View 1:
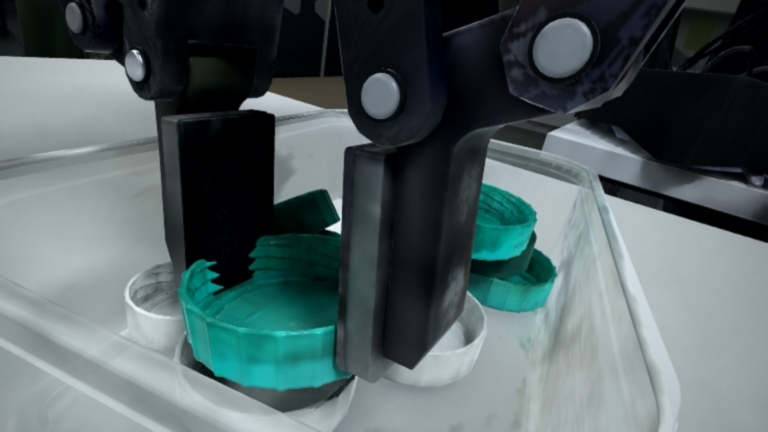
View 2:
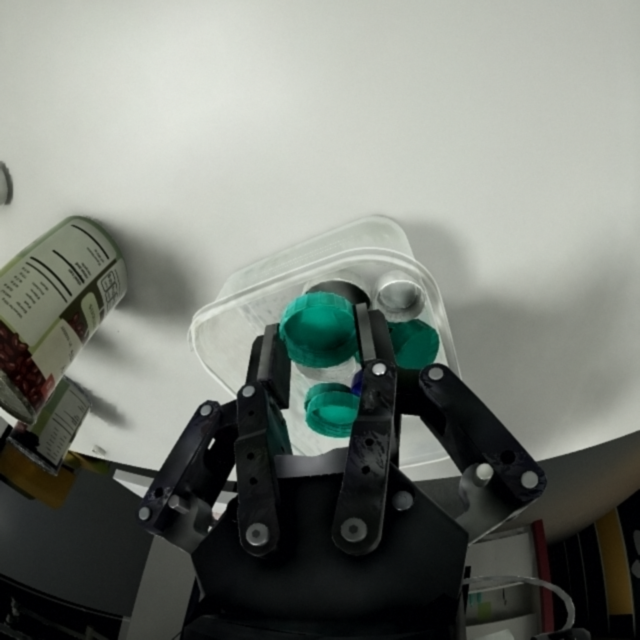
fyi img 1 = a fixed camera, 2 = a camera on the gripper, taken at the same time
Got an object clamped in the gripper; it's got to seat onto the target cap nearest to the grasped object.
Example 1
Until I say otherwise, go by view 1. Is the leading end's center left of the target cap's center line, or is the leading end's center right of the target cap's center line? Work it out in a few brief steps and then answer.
Leading end at [294, 324], target cap at [273, 344]
Gap along the axis ≈ 10.5 mm
Pushed straight on, it lands at [290, 364]
Its miss has a component of 19.0 px right
Scale that way ≈ 4.66 px/mm
Offset = 19.0 / 4.66 = 4.1 mm
Answer: Right

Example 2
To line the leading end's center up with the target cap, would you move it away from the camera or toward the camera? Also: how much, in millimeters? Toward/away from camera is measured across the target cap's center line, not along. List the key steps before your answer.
View 1: leading end at [294, 324], target cap at [273, 344]
View 2: leading end at [320, 323], target cap at [336, 311]
Let g be the gap along the axis, d the offset away from view 1's camera, and s the offset to the right in view 1
s ≈ 4.1 mm
In view 1 it looks 3.9 mm out along the axis: 0.76 g + 0.66 d - 0.02 s = 3.9
In view 2 it looks -7.3 mm across the axis (right is positive): 0.86 d - 0.52 s = -7.3
Solving: g = 10.5 mm, d = -6.0 mm
Answer: 6.0 mm away

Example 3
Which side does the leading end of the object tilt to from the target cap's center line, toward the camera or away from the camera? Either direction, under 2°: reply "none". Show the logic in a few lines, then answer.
If it were straight, the object would be seen about 51° from end-on
It's seen about 56° from end-on
Its rear end leans 56 - 51 = 5° away from the camera, so its leading end points toward the camera
Answer: Toward

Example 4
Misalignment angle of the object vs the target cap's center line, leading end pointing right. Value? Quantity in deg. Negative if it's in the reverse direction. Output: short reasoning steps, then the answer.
Leading end at [294, 324]
10 mm back along its center line: [295, 281]
If it were straight, that would be at [299, 283]
The difference has a component of 4.0 px left
At about 5.18 px/mm, that's 4.0 / 5.18 = 0.8 mm
Its rear end leans asin(0.8 / 10) = 5° that way, so its leading end points right
Answer: 5
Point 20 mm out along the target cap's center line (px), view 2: [333, 337]
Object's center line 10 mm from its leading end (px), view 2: [320, 336]
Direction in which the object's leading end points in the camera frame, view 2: [-0.01, -0.63, 0.77]
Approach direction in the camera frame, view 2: [0.10, -0.65, 0.76]
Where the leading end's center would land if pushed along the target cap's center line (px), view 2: [322, 310]

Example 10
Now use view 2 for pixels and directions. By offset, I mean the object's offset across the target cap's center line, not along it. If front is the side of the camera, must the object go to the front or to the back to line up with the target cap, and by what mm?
To the front, 0.6 mm.

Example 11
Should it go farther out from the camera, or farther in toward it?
Farther in toward the camera, 0.6 mm.
